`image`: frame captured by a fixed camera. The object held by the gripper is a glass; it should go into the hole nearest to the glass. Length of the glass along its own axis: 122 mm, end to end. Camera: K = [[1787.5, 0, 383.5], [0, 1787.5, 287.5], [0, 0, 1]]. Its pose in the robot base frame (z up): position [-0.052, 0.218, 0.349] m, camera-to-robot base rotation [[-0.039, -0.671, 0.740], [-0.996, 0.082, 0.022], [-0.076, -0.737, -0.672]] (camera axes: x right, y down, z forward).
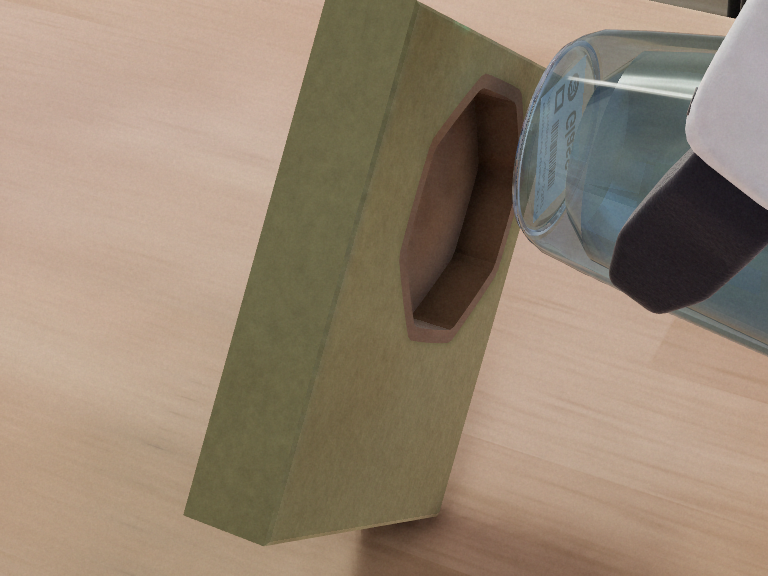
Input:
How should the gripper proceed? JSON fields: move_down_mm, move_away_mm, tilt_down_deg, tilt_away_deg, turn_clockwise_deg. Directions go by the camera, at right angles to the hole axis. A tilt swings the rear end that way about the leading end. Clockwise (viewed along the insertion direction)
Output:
{"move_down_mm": 22.0, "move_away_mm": -10.5, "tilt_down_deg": 0, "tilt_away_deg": -1, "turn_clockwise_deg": 0}
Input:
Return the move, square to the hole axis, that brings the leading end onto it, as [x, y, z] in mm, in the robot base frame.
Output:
[-19.4, 11.5, -9.3]
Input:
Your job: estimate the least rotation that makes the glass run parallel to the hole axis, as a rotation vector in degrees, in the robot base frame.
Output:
[0, 0, 0]
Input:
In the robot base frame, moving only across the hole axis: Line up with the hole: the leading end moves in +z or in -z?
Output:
-z
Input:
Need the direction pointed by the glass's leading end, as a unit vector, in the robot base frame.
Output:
[0.51, 0.86, 0.01]
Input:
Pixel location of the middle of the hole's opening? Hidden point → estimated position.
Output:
(466, 212)
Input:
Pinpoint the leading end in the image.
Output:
(553, 137)
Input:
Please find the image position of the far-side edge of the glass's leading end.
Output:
(583, 148)
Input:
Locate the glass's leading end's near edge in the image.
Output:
(520, 125)
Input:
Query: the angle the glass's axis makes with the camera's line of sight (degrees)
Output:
71°
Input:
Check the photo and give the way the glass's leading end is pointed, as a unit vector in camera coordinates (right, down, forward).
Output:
[-0.88, -0.28, 0.39]
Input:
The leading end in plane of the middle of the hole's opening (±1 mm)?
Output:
no
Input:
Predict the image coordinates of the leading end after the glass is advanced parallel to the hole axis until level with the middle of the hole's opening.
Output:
(507, 125)
